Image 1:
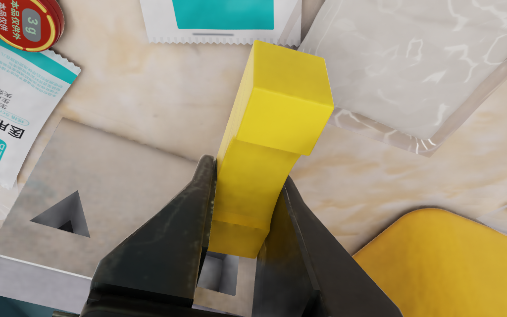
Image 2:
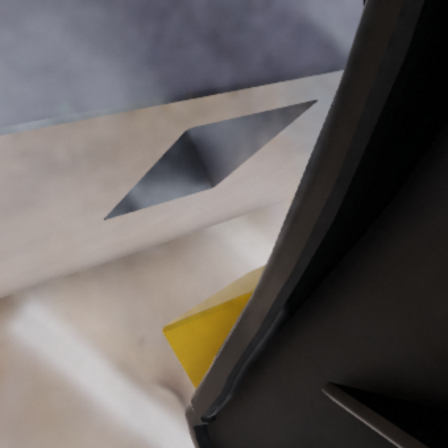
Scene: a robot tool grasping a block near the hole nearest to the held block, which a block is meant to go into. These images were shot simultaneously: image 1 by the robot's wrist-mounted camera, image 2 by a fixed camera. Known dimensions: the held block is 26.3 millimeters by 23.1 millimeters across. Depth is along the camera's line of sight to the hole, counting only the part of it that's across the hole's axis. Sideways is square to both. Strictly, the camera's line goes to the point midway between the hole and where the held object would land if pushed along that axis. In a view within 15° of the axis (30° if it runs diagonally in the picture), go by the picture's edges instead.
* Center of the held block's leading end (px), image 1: (228, 227)
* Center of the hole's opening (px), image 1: (210, 256)
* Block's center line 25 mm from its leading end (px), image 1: (244, 187)
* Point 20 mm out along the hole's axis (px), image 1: (227, 233)
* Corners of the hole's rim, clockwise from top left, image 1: (186, 219), (240, 236), (235, 296), (174, 280)
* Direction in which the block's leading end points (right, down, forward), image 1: [-0.28, 0.69, 0.66]
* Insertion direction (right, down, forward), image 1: [-0.41, 0.62, 0.67]
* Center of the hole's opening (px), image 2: (203, 164)
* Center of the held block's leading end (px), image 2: (248, 280)
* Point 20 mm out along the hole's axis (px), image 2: (257, 274)
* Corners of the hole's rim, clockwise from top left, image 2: (187, 128), (320, 98), (213, 187), (101, 220)
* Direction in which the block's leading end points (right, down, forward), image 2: [-0.50, -0.86, 0.03]
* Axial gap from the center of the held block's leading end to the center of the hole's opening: 20 mm
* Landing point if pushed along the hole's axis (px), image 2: (194, 171)
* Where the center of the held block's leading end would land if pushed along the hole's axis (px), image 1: (211, 251)

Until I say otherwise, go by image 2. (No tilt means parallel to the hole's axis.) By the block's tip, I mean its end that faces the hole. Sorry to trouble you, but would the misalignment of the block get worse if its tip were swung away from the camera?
No

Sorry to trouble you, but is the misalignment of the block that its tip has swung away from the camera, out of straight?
No

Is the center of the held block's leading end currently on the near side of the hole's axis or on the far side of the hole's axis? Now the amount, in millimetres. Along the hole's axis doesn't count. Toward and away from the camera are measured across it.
Far side, 2 mm

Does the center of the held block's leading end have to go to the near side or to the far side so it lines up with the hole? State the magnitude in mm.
Near side, 2 mm

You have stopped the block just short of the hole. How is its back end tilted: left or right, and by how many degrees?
Right, 4.2°

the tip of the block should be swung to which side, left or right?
right

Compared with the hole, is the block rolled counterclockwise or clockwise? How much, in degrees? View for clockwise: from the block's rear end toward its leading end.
Counterclockwise, 1.8 degrees

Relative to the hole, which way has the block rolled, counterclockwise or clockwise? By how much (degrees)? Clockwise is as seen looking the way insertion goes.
Counterclockwise, 1.8 degrees

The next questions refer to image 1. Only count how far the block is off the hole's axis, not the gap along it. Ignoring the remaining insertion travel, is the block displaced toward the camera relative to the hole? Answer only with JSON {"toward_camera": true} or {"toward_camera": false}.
{"toward_camera": false}

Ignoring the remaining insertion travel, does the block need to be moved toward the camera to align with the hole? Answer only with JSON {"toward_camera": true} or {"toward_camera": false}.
{"toward_camera": true}

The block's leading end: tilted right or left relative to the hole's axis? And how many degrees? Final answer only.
Right, 8.5 degrees

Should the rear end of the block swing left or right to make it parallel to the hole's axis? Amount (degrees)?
Right, 8.5 degrees
